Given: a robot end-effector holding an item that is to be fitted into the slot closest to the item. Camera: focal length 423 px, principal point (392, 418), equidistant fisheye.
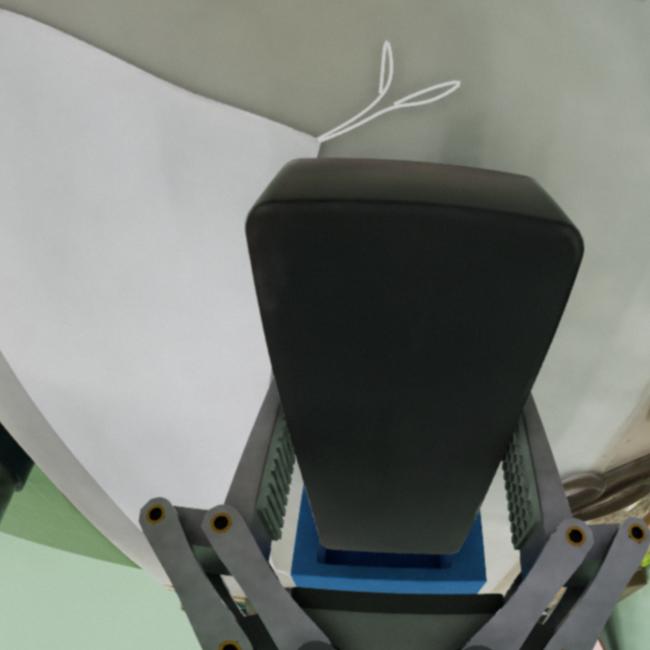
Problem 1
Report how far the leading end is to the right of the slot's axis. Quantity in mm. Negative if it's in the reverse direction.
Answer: +2.9

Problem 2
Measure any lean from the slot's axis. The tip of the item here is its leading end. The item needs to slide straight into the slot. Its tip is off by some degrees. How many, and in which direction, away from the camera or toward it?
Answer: 1.6 degrees, away from the camera.

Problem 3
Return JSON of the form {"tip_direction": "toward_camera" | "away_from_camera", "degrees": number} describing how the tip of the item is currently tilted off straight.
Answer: {"tip_direction": "away_from_camera", "degrees": 1.6}

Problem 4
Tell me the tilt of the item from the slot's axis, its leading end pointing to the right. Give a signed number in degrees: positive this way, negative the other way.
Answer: +0.4

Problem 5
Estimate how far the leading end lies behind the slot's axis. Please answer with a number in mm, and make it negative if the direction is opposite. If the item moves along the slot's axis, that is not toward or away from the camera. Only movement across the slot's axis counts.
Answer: 0.0

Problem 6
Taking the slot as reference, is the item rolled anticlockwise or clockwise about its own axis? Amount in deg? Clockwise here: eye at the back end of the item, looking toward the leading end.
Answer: 0.5° clockwise

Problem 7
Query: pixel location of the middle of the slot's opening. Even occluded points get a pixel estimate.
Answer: (385, 538)

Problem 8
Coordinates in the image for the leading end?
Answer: (391, 527)

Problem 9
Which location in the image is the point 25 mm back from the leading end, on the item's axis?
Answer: (393, 507)

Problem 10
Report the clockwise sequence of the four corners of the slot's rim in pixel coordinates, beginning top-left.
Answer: (322, 508), (449, 513), (451, 568), (316, 563)

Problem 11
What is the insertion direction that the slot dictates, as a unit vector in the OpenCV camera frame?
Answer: [-0.05, 0.64, 0.76]

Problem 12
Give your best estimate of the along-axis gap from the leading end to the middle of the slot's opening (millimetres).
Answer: 16.7

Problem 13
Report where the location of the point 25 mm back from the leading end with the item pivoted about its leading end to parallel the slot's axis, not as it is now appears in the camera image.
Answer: (393, 505)

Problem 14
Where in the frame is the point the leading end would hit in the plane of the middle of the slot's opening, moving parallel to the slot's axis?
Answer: (389, 539)
